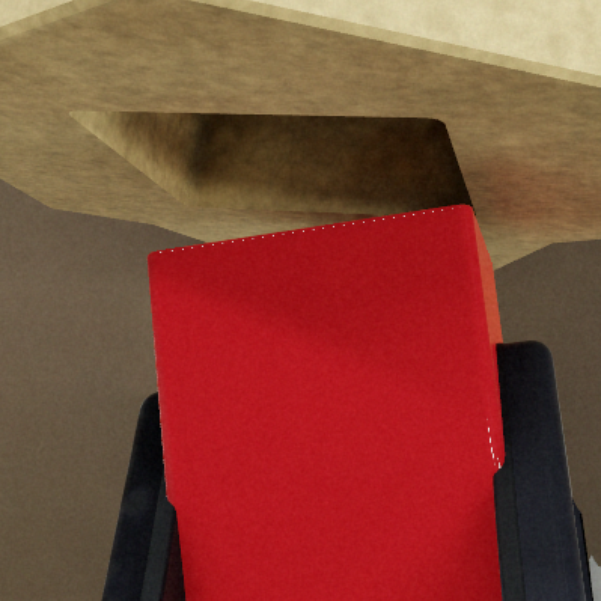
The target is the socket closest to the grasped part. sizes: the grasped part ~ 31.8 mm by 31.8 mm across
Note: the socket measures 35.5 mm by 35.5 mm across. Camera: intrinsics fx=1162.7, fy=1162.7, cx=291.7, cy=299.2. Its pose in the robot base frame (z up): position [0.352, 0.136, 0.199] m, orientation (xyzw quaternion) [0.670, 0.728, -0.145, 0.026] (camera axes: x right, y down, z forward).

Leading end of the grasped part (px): [334, 256]
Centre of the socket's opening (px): [291, 170]
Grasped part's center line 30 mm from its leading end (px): [365, 541]
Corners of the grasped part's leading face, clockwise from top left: [142, 251], [471, 201], [492, 260], [233, 297]
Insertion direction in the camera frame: [0.10, -0.98, 0.16]
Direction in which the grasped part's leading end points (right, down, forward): [-0.10, -0.98, 0.16]
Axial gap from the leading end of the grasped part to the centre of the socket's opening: 7.7 mm
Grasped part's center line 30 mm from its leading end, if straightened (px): [306, 541]
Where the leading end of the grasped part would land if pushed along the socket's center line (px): [341, 186]

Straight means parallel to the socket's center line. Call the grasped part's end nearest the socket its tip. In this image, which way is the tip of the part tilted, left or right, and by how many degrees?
Left, 11.6 degrees

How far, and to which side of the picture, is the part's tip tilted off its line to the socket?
11.6° to the left

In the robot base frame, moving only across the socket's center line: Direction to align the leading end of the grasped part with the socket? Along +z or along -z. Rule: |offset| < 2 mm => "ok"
+z

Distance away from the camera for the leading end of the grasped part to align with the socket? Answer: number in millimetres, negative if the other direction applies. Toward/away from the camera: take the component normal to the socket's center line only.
-4.7

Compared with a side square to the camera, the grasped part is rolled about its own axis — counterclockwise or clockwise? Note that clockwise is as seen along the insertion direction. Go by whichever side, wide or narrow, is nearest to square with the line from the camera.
Counterclockwise

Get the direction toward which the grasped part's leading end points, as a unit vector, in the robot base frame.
[-0.98, -0.20, 0.04]

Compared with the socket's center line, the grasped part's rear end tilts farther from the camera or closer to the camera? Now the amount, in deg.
Closer, 0.5°

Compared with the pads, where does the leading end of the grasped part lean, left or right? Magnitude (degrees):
Right, 0.9°

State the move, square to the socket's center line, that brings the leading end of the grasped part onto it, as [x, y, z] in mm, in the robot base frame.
[0.0, -4.1, 5.9]

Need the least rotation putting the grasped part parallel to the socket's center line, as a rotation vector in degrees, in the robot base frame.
[0, -2, -11]
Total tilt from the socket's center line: 11.6°
